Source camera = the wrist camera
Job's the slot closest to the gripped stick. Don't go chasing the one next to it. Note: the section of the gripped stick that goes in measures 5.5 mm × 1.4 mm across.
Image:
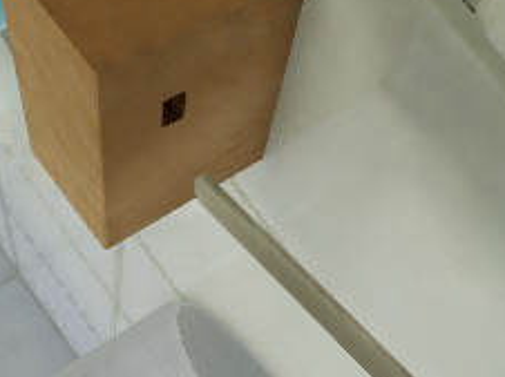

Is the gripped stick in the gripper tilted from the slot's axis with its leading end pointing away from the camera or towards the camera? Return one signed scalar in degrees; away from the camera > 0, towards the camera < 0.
12
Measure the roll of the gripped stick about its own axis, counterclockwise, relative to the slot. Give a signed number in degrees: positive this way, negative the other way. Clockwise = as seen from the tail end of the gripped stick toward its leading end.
-7
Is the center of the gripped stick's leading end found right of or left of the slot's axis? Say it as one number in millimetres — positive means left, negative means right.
3.7
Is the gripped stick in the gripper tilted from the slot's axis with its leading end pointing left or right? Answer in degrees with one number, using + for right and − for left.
-6
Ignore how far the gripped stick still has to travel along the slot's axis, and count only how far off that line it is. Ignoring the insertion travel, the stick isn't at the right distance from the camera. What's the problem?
It's too close to the camera.
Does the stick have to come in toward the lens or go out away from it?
out
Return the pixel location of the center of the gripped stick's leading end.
(198, 183)
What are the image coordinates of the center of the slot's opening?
(173, 109)
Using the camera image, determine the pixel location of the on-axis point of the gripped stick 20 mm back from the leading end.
(297, 281)
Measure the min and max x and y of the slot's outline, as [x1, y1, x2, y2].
[161, 92, 186, 126]
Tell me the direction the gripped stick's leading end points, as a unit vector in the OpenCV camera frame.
[-0.72, -0.58, 0.38]
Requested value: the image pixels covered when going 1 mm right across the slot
6.7
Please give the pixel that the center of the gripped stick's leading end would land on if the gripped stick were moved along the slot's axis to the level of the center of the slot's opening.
(122, 87)
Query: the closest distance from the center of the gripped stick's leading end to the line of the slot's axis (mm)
15.6
